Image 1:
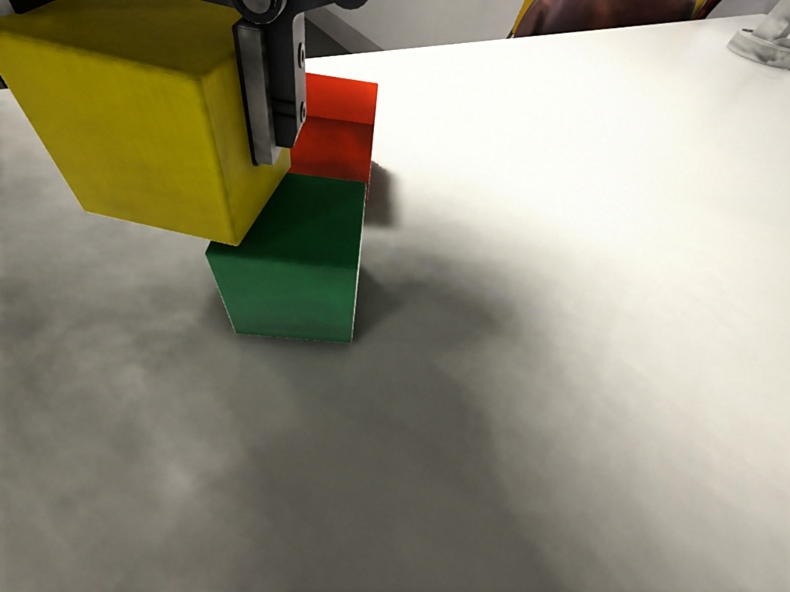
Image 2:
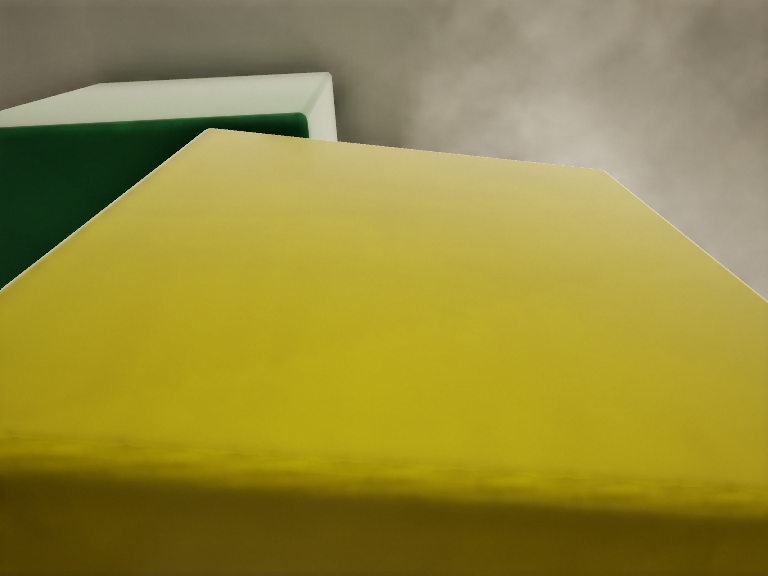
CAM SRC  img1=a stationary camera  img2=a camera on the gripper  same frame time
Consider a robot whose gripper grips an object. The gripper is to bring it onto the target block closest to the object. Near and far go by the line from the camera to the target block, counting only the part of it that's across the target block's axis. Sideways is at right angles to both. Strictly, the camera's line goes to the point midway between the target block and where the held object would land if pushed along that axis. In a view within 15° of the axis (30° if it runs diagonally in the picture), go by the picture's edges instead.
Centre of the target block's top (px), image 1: [295, 212]
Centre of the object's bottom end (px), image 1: [200, 186]
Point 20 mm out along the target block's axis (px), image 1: [291, 163]
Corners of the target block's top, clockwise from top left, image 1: [244, 165], [367, 180], [358, 269], [202, 253]
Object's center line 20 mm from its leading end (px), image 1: [184, 132]
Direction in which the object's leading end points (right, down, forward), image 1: [-0.16, 0.63, 0.76]
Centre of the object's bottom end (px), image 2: [387, 316]
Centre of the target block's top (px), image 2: [159, 293]
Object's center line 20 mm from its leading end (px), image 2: [389, 414]
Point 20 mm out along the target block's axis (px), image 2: [96, 379]
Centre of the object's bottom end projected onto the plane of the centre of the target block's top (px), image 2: [387, 302]
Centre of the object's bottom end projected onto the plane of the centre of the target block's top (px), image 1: [203, 195]
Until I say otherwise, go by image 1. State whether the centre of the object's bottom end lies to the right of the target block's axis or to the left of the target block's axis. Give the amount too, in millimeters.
Left, 30.1 mm
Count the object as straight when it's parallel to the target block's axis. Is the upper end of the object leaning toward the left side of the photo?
No
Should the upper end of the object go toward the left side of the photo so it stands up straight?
Yes
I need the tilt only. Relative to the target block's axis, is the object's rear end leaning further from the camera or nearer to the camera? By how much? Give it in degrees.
Further, 1 degree
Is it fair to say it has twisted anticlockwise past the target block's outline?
No
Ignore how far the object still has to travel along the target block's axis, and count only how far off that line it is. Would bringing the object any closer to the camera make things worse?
No
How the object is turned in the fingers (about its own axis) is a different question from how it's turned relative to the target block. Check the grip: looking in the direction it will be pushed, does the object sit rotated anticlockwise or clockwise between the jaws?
It sits rotated clockwise between the jaws.
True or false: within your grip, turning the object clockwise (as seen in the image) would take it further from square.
True
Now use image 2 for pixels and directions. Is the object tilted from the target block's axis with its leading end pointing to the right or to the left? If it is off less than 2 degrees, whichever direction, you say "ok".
ok
